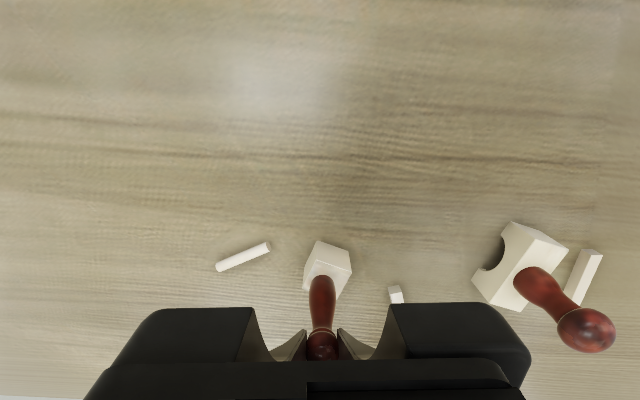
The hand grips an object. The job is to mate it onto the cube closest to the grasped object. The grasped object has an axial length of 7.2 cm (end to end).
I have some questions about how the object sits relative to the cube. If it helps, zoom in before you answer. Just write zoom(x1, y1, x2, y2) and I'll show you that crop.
zoom(240, 220, 400, 380)
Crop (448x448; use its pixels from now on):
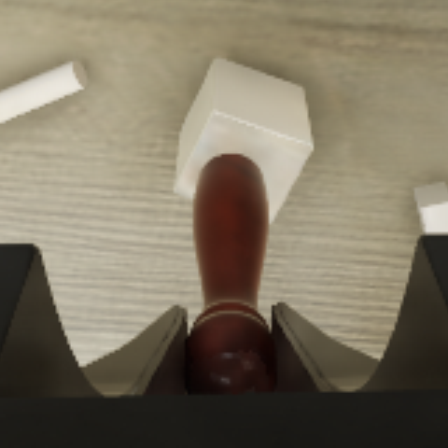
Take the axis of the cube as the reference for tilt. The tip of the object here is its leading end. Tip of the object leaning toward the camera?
No
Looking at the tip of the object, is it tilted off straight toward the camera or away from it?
Away
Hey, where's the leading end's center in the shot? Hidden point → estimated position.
(230, 182)
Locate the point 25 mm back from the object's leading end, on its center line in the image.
(231, 239)
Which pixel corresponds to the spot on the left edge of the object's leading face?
(197, 182)
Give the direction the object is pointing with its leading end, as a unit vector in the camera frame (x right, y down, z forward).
[0.00, -0.23, 0.97]
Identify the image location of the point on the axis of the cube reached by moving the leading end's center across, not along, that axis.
(243, 180)
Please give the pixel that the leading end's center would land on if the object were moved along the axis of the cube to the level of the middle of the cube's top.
(230, 174)
